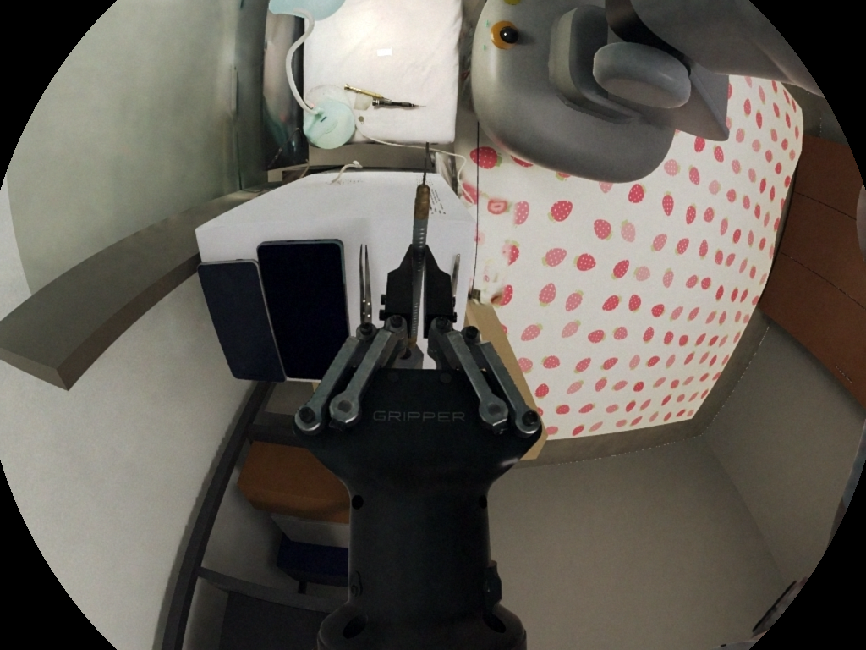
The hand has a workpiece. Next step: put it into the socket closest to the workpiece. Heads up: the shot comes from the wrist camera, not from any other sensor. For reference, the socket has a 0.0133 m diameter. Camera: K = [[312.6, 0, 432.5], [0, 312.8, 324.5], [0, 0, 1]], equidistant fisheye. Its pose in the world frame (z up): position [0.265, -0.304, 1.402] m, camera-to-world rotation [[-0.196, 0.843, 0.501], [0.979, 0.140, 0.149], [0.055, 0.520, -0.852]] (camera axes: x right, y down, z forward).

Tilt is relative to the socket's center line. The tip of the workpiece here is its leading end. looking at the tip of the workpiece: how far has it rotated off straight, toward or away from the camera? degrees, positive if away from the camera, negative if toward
+3°

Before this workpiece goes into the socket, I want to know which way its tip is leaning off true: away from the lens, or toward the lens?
Away from the lens

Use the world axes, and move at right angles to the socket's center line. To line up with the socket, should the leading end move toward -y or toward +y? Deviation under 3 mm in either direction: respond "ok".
-y

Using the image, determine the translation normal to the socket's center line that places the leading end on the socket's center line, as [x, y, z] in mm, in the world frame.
[-0.5, -6.4, -4.3]

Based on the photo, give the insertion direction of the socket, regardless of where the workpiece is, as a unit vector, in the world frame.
[0.95, 0.12, -0.29]

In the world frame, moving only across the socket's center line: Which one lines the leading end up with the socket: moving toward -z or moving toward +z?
-z

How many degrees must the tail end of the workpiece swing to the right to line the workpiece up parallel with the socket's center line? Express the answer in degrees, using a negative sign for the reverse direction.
0

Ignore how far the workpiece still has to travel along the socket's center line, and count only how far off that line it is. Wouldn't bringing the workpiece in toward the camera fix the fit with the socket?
No

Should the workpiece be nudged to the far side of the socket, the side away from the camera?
Yes

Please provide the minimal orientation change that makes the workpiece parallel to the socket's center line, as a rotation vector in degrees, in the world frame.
[0, -3, 0]

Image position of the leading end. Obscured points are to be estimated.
[411, 346]

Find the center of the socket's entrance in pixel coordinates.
[403, 353]

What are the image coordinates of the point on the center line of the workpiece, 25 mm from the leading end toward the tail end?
[412, 326]

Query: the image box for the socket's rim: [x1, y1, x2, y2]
[396, 347, 411, 359]

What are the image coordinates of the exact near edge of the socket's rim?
[403, 359]

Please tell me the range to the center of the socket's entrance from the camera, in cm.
27.3 cm

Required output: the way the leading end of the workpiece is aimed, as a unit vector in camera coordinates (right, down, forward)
[-0.09, 0.63, 0.77]

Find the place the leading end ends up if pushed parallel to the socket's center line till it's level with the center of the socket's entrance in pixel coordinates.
[410, 357]

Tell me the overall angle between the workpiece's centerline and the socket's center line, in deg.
3

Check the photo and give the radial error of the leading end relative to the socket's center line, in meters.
0.0077
